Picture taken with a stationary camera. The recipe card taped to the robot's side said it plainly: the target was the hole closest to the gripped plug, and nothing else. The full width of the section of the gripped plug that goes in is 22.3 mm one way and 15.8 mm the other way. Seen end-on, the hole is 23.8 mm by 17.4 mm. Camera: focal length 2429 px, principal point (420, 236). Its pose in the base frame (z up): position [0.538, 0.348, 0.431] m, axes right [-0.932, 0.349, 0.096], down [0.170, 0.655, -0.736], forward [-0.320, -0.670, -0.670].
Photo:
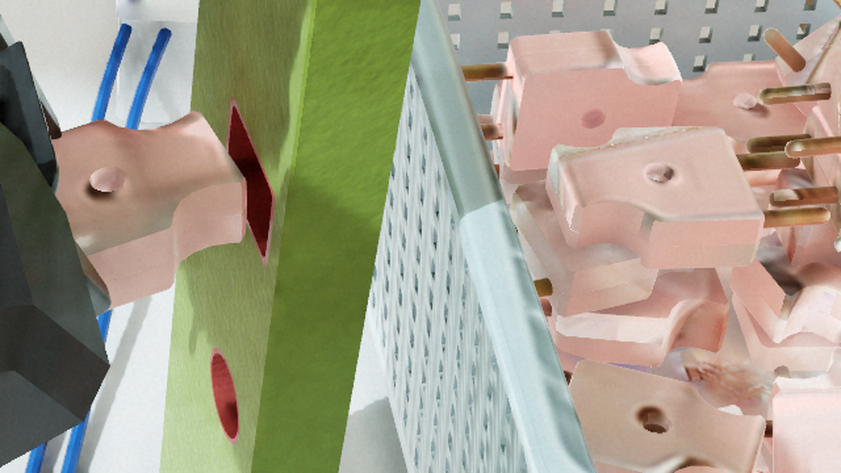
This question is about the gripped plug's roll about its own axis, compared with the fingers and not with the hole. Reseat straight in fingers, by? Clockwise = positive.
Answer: +8°
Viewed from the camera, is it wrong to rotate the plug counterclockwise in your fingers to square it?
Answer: Yes
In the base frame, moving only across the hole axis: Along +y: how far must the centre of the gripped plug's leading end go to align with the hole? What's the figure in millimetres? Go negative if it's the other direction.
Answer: 2.6
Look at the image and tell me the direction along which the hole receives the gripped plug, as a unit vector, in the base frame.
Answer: [-1.00, 0.00, 0.00]
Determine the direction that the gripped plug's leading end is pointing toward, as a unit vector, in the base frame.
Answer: [-0.99, -0.12, 0.01]
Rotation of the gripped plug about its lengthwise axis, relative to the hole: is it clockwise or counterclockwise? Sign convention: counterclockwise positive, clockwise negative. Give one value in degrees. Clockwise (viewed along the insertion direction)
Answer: 6
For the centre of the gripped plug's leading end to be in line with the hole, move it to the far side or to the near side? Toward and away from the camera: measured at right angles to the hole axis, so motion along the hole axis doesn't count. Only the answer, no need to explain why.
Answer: Near side
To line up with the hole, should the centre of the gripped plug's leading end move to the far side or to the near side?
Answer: Near side
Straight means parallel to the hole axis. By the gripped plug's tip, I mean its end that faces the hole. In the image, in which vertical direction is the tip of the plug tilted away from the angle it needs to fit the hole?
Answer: Up
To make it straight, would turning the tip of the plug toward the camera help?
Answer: Yes
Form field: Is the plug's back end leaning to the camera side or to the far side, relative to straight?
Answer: The back end leans 5° to the camera side.
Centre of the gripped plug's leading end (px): (224, 174)
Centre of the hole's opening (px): (248, 181)
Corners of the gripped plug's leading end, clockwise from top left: (201, 104), (252, 180), (248, 244), (199, 168)
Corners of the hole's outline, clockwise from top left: (233, 100), (273, 195), (264, 262), (226, 167)
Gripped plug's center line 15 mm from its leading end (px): (146, 194)
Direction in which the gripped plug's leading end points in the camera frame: [0.88, -0.25, 0.39]
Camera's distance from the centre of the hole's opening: 43.4 cm
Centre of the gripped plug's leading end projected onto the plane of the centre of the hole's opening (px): (244, 170)
